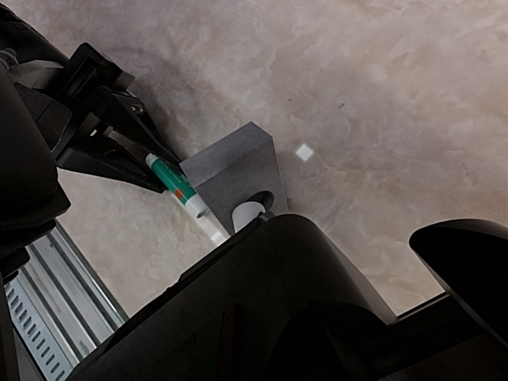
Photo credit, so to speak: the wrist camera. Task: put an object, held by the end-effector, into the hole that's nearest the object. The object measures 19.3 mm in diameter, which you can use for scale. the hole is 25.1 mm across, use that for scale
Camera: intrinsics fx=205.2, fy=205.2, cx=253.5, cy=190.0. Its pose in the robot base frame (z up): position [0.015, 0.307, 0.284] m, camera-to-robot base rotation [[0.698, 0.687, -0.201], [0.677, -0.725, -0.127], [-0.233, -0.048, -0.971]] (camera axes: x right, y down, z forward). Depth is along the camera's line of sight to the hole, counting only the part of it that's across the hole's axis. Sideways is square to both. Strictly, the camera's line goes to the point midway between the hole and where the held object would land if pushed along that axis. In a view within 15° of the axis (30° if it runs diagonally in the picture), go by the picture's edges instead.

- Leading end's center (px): [248, 214]
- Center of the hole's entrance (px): [257, 206]
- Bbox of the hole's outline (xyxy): [239, 190, 274, 221]
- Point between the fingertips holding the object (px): [258, 232]
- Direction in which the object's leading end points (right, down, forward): [-0.22, -0.62, 0.75]
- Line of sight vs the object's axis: 47 degrees
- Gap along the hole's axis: 5 mm
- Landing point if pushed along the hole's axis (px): [244, 209]
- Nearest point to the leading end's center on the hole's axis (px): [261, 211]
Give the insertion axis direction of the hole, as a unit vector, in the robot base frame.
[-0.89, 0.00, -0.45]
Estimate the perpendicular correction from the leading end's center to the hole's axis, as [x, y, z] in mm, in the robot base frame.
[3.7, 5.1, -7.2]
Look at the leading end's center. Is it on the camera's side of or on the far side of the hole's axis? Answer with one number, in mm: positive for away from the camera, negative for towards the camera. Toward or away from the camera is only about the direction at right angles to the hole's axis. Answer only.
-7
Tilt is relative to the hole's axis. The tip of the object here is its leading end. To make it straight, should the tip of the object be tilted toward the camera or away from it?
The tip should be tilted 11° toward the camera.
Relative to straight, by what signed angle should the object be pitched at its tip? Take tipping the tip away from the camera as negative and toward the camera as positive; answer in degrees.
+11°
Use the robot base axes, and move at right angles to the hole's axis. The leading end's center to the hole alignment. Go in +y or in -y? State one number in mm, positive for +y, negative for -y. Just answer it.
5
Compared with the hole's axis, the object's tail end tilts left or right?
Left
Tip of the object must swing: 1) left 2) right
1
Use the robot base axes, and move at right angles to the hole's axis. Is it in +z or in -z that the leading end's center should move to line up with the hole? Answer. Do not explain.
-z
